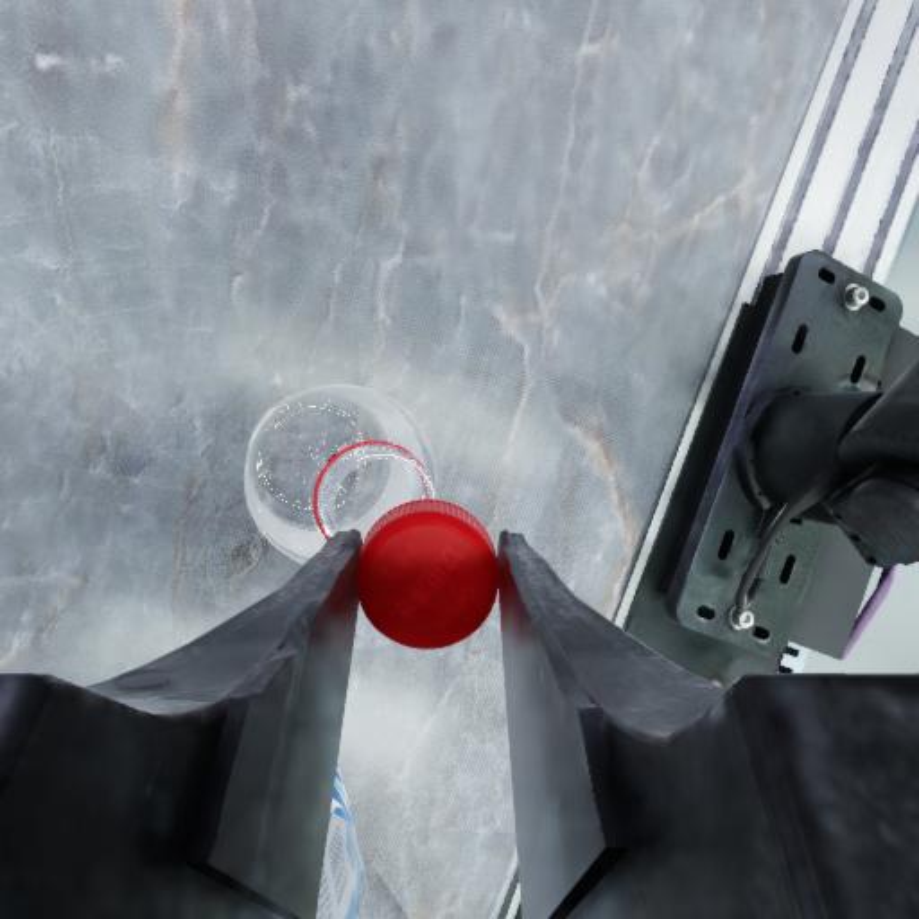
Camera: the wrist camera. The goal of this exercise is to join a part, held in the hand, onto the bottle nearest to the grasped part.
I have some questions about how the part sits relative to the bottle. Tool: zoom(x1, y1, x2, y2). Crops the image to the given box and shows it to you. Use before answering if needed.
zoom(260, 390, 610, 740)
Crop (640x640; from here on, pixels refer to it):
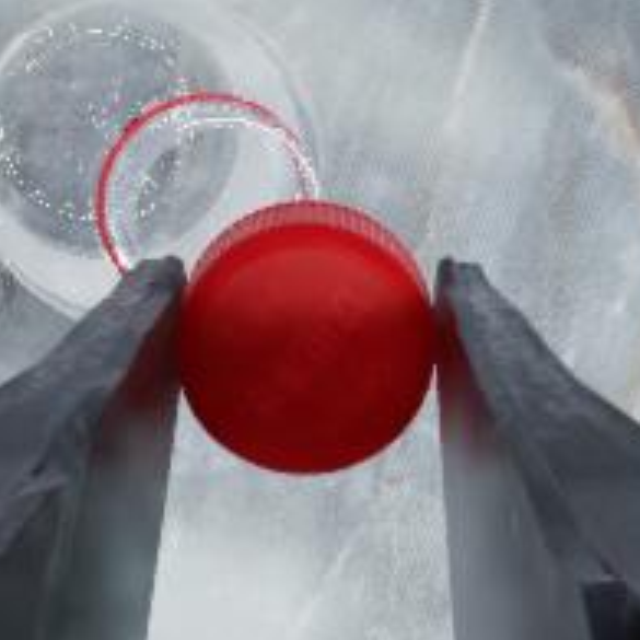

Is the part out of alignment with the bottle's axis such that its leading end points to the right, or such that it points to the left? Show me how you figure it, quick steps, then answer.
Leading end at (306, 324)
10 mm back along its center line: (305, 352)
If it were straight, that would be at (328, 343)
The difference has a component of 22.3 px to the left
At about 9.21 px/mm, that's 22.3 / 9.21 = 2.4 mm
Its back end leans asin(2.4 / 10) = 14° that way, so its leading end points to the right
Final answer: Right

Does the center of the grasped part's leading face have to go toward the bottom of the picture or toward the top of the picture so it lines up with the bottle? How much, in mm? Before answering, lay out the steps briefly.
Leading end at (306, 324), bottle at (224, 215)
Gap along the axis ≈ 11.2 mm
Pushed straight on, it lands at (284, 304)
Its miss has a component of 92.0 px toward the bottom of the picture
Scale that way ≈ 8.23 px/mm
Offset = 92.0 / 8.23 = 11.2 mm
Final answer: 11.2 mm up

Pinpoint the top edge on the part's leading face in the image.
(306, 200)

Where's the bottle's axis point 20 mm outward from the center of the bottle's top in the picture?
(257, 240)

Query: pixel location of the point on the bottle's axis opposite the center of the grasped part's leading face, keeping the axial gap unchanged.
(242, 228)
